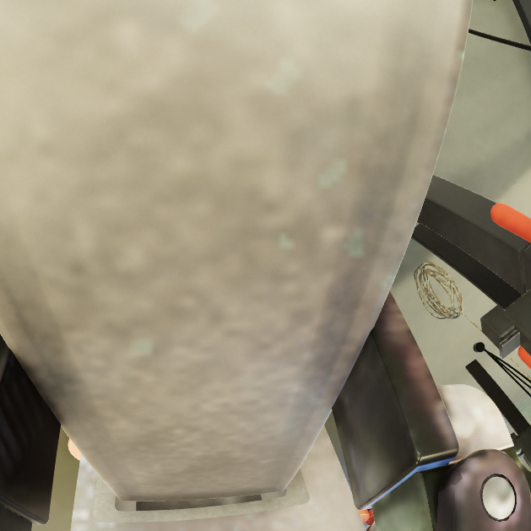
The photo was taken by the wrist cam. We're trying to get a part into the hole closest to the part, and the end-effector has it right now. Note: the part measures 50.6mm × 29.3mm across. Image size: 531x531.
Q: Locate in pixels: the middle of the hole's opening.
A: (197, 465)

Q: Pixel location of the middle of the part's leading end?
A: (199, 455)

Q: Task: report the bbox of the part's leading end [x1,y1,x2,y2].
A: [118, 409, 286, 503]

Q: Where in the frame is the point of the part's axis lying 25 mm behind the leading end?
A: (196, 419)

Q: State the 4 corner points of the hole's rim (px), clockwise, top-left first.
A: (119, 434), (267, 422), (288, 496), (114, 512)

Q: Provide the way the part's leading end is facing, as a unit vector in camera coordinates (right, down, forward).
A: [0.03, 0.65, 0.76]

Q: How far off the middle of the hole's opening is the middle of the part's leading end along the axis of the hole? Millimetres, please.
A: 5.5 mm

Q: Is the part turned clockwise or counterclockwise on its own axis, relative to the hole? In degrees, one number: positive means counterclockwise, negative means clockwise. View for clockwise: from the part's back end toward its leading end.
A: -2

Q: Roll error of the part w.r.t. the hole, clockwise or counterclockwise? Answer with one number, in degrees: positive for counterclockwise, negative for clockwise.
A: -2

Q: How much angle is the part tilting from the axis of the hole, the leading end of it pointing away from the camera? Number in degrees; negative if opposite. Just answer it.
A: 15

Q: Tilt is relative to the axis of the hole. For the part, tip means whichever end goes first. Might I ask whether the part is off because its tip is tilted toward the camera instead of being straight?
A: No

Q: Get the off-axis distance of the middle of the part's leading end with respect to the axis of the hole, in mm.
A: 0.7
